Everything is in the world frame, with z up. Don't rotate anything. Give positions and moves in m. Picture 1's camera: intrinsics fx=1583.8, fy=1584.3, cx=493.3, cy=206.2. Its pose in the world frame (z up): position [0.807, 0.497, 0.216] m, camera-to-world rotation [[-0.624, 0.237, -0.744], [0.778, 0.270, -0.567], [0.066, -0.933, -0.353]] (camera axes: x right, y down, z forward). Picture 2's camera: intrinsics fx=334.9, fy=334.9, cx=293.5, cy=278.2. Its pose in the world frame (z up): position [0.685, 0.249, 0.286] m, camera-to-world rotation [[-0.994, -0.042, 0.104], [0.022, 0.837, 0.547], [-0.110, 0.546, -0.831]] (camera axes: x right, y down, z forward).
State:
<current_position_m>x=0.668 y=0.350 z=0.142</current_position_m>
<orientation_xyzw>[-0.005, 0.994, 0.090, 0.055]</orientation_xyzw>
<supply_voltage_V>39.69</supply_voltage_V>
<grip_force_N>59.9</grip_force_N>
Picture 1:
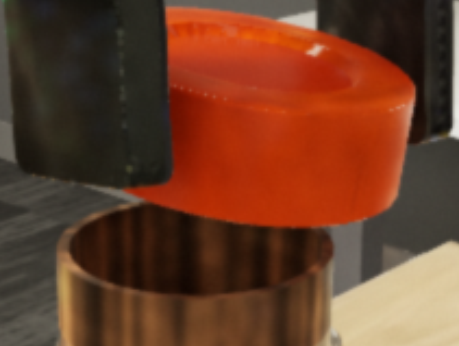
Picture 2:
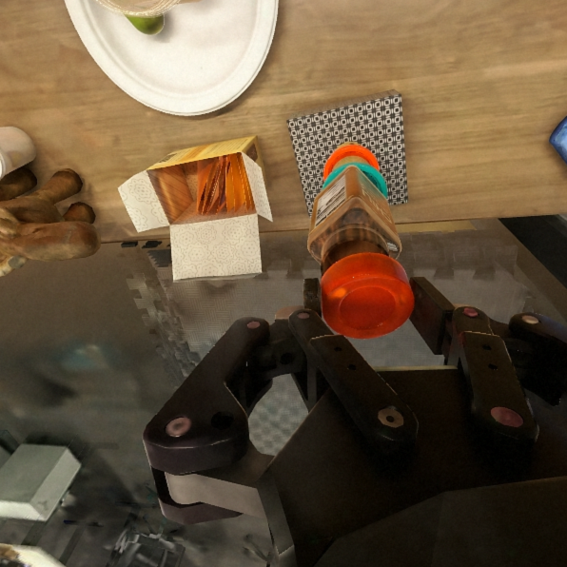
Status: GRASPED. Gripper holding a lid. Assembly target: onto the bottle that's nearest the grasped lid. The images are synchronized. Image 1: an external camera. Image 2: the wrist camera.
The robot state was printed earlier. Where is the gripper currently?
x=0.668 y=0.350 z=0.142
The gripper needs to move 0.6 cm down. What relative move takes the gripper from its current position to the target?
x=0.000 y=0.000 z=-0.006
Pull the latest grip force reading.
59.9 N
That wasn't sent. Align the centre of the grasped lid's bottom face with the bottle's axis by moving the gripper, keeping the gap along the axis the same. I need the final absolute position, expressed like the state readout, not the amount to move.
x=0.672 y=0.346 z=0.142
